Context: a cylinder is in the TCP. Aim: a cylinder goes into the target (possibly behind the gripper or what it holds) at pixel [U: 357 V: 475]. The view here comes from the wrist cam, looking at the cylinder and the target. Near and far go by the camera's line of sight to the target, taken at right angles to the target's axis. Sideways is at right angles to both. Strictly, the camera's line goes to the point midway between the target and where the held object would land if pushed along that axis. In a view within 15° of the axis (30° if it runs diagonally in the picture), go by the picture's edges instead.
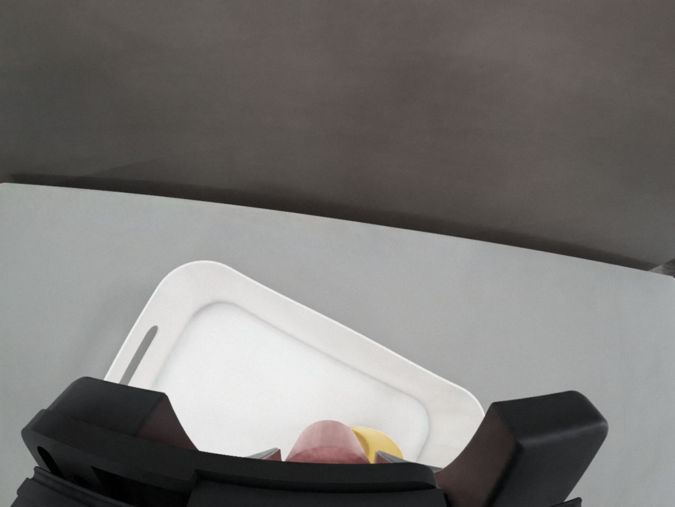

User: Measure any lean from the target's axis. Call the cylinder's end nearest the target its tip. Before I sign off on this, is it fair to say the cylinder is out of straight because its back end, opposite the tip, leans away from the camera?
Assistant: No
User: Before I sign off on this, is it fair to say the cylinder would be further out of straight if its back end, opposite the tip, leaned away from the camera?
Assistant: No
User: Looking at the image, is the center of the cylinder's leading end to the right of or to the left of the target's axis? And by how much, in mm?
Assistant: Left, 6.4 mm
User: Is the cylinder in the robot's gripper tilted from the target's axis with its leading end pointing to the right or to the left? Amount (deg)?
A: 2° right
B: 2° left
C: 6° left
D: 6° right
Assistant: D
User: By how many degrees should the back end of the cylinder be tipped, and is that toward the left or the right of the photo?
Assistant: 6°, toward the right.
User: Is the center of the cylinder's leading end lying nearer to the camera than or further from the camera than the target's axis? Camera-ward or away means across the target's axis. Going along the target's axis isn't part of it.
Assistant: Nearer
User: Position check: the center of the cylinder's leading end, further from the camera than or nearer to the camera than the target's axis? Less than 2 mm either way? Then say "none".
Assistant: Nearer
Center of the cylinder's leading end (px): [327, 449]
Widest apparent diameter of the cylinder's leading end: 64 px
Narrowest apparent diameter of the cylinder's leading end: 59 px
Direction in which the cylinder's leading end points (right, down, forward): [-0.02, 0.37, 0.93]
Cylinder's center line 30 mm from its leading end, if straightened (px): [333, 459]
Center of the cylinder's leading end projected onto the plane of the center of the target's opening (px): [326, 448]
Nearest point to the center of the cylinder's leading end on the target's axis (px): [359, 478]
